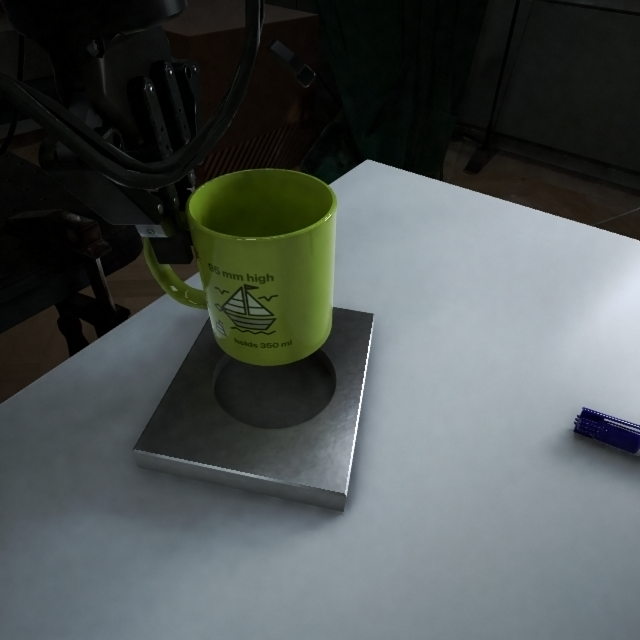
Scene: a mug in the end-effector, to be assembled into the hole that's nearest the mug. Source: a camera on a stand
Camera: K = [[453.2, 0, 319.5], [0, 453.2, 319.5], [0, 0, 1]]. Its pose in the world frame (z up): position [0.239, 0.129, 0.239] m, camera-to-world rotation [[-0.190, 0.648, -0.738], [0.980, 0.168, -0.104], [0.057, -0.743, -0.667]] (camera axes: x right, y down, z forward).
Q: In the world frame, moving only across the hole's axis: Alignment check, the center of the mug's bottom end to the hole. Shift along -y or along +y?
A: +y

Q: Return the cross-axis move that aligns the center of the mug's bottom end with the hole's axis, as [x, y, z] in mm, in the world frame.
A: [28.2, 8.8, 0.0]

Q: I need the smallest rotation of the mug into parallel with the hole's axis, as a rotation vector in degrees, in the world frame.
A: [-3, -1, 0]

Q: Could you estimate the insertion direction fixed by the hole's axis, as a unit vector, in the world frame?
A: [0.00, 0.00, -1.00]

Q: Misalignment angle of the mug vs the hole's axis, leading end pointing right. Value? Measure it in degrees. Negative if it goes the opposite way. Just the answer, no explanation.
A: 3

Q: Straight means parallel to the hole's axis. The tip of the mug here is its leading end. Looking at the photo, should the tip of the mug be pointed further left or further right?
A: It should be pointed further left.

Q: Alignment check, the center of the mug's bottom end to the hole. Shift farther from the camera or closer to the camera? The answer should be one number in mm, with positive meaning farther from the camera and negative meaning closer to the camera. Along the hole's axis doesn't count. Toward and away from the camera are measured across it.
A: -29.5

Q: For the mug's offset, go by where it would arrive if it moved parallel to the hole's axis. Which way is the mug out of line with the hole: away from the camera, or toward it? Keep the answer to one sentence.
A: It is out of line away from the camera.

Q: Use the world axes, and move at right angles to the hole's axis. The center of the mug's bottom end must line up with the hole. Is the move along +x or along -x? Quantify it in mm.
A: +x, 28.2 mm

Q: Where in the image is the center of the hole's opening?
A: [275, 376]

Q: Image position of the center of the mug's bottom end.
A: [273, 322]

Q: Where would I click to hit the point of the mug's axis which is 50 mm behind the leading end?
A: [267, 264]

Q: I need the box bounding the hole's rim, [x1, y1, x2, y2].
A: [212, 334, 336, 428]

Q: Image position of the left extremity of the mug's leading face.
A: [213, 326]

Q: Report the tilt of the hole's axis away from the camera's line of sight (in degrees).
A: 41°

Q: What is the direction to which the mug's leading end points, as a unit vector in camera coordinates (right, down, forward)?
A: [0.00, 0.74, 0.67]

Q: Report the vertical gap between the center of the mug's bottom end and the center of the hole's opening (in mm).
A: 24.4 mm

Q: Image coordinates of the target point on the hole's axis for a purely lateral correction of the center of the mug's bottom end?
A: [274, 352]

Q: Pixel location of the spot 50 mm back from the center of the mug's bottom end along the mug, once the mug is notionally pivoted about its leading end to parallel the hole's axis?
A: [272, 264]

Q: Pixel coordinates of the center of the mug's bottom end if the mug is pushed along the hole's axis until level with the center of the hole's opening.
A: [273, 346]
